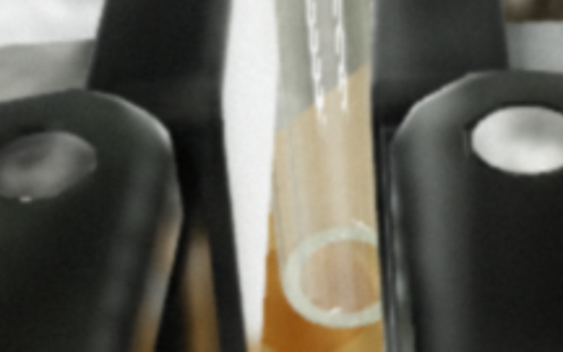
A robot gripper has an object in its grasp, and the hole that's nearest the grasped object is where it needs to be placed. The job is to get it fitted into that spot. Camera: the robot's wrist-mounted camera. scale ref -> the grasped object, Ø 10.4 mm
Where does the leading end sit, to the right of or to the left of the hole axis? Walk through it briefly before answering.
Leading end at (346, 277), hole at (305, 297)
Gap along the axis ≈ 2.2 mm
Pushed straight in, it lands at (345, 295)
Its miss has a component of 40.4 px to the right
Scale that way ≈ 12.42 px/mm
Offset = 40.4 / 12.42 = 3.3 mm
Answer: right
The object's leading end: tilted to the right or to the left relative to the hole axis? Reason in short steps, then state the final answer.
Leading end at (346, 277)
20 mm back along its center line: (331, 94)
If it were straight, that would be at (354, 93)
The difference has a component of 23.1 px to the left
At about 13.72 px/mm, that's 23.1 / 13.72 = 1.7 mm
Its tail end leans asin(1.7 / 20) = 5° that way, so its leading end points to the right
Answer: right
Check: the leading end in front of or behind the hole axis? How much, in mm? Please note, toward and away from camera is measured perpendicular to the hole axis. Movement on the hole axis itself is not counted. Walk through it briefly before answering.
Leading end at (346, 277), hole at (305, 297)
Gap along the axis ≈ 2.2 mm
Pushed straight in, it lands at (345, 295)
Its miss has a component of 2.2 px away from the viewer
Scale that way ≈ 9.95 px/mm
Offset = 2.2 / 9.95 = 0.2 mm
Answer: 0.2 mm behind
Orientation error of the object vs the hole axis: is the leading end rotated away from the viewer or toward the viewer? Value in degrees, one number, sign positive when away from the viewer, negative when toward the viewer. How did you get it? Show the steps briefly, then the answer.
If it were straight, the object would be seen about 40° from end-on
It's seen about 40° from end-on
Its tail end leans 40 - 40 = 0°
Answer: 0
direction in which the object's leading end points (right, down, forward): [0.03, 0.82, 0.57]
